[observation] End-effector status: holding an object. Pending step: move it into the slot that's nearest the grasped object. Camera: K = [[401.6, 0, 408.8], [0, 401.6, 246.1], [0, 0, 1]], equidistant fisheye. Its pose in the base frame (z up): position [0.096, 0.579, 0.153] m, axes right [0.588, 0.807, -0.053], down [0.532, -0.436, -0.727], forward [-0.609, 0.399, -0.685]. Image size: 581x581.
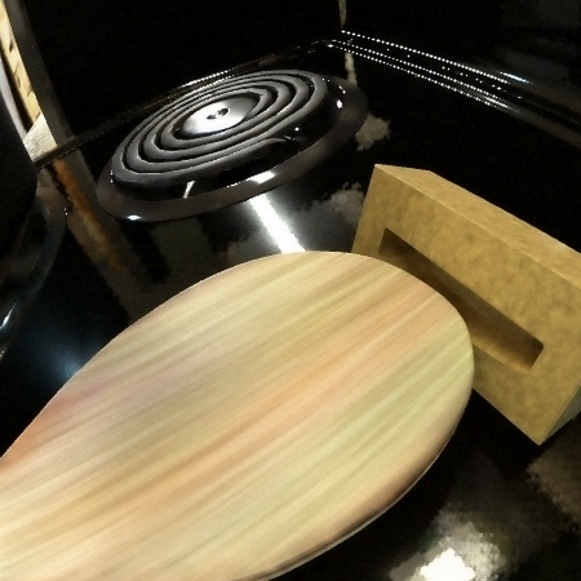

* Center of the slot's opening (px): (445, 297)
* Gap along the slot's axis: 3.4 mm
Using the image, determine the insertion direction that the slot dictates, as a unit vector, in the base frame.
[0.00, 0.88, -0.48]
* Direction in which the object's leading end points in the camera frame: [0.65, -0.36, 0.67]
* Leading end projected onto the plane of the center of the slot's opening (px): (429, 284)
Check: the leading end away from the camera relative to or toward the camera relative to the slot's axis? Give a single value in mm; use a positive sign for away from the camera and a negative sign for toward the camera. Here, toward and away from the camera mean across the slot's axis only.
4.2
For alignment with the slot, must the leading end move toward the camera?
Yes
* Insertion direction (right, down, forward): [0.73, -0.04, 0.68]
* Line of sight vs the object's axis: 50 degrees
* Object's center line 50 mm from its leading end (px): (225, 409)
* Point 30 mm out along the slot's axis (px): (331, 317)
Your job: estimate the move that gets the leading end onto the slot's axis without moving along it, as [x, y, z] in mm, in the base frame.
[5.4, 0.2, 0.3]
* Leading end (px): (419, 286)
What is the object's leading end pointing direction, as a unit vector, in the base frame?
[-0.21, 0.95, -0.23]
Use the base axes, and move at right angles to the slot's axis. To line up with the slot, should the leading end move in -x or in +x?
+x
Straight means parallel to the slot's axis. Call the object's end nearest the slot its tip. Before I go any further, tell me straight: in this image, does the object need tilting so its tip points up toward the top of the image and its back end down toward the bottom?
No
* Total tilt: 19 degrees
